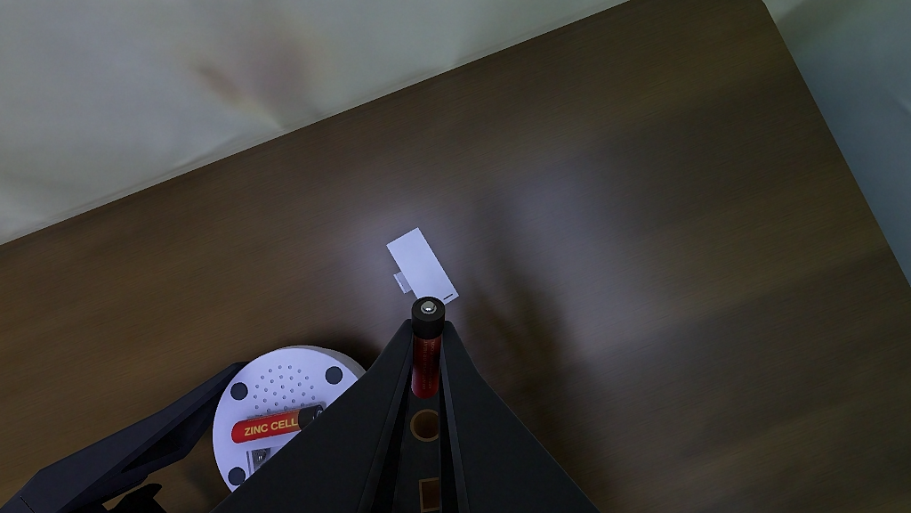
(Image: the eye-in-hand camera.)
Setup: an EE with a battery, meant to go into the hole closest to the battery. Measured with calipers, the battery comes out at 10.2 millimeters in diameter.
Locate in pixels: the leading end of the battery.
(425, 386)

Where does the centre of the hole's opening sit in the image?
(427, 424)

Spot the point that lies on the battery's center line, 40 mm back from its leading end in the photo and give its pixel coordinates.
(428, 315)

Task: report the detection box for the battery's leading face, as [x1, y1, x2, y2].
[411, 374, 438, 399]

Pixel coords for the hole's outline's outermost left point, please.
(413, 424)

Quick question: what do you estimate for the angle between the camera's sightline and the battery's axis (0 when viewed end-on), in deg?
30°

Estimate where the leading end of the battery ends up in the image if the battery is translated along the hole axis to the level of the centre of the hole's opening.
(421, 431)

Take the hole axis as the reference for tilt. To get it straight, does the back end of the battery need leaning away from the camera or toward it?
Away from the camera

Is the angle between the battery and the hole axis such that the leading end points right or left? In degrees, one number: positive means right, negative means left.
1

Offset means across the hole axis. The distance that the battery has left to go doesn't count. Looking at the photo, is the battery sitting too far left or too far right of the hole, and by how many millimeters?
Too far left, 2 mm

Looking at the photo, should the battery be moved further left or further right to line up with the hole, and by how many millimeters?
Further right, 2 mm

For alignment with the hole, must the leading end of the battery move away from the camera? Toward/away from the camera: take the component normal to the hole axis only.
Yes

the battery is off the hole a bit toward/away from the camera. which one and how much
toward, 3 mm
